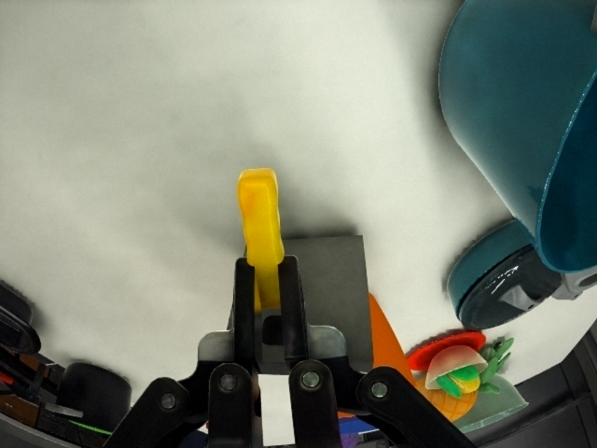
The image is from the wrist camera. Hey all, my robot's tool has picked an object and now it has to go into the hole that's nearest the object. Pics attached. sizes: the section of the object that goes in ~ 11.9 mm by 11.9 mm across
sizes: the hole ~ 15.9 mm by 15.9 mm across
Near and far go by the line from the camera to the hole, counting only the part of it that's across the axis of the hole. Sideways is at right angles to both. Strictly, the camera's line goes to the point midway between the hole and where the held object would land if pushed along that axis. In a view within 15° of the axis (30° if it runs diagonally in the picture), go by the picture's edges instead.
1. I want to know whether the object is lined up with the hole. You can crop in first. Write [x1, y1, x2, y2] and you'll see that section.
[140, 200, 340, 400]
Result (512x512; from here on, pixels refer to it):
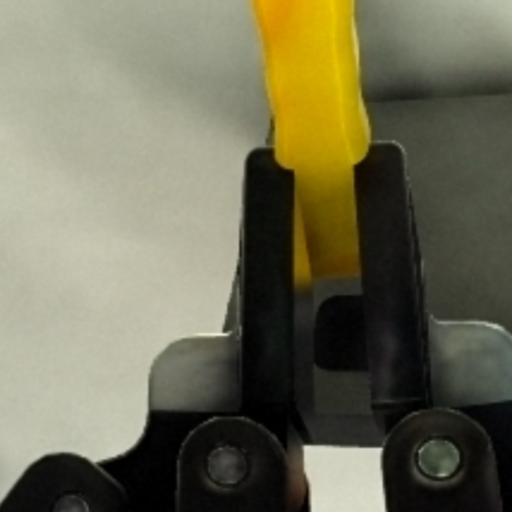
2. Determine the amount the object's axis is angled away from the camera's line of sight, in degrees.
46
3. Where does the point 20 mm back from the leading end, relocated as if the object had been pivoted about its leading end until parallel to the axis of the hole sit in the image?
[307, 178]
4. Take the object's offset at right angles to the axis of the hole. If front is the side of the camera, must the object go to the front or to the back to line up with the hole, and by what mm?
To the back, 1.2 mm.
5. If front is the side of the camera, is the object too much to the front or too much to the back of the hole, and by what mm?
Too much to the front, 1.2 mm.
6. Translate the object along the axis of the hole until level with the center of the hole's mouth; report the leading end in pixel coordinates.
[369, 332]
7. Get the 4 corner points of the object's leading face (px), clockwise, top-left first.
[305, 236], [372, 233], [374, 281], [302, 285]
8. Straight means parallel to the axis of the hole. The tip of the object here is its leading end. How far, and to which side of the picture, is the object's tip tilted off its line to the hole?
10° to the left
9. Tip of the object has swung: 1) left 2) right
1
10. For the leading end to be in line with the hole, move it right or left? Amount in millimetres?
2.1 mm left
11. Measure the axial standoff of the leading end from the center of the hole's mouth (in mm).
25.1
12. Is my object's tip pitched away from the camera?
No.
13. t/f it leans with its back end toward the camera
false
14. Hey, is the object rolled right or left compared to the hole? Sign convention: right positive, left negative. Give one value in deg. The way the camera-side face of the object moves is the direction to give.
8
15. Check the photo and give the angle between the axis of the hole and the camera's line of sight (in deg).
30
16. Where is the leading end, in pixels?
[338, 258]
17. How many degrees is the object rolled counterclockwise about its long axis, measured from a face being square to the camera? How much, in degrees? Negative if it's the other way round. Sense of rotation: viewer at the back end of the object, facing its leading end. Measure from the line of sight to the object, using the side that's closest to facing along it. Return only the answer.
-6
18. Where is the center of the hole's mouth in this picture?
[356, 332]
